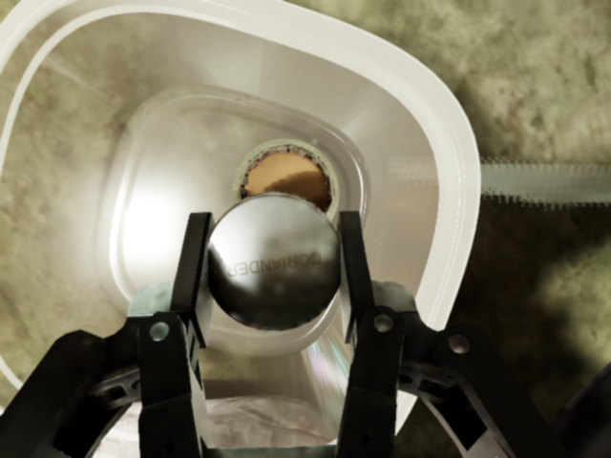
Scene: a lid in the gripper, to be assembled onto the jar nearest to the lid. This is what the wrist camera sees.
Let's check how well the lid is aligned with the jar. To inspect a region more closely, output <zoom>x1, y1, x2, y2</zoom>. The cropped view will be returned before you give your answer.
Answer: <zoom>110, 50, 460, 400</zoom>
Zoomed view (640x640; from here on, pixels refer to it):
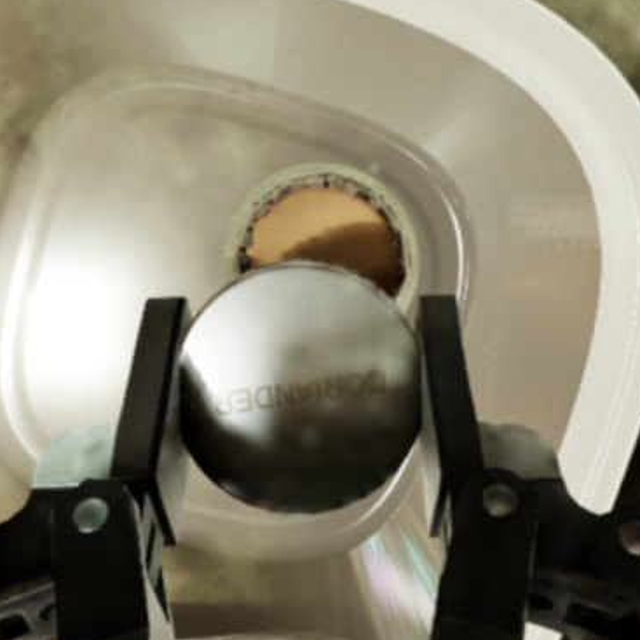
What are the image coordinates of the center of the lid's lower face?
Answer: (302,378)
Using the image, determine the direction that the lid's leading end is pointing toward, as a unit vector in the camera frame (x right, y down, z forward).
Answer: [-0.03, -0.09, 1.00]
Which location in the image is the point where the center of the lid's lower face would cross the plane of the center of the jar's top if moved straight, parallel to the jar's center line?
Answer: (303,369)
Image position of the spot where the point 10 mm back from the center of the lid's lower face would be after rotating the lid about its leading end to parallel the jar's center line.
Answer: (300,391)
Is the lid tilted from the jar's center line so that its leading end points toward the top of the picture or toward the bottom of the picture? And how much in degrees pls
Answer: 4° down
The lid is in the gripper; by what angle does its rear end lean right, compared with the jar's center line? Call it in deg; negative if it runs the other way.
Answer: 0
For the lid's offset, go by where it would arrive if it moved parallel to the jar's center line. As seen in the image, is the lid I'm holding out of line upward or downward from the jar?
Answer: downward
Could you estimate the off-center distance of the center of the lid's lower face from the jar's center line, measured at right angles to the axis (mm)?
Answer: 20.2
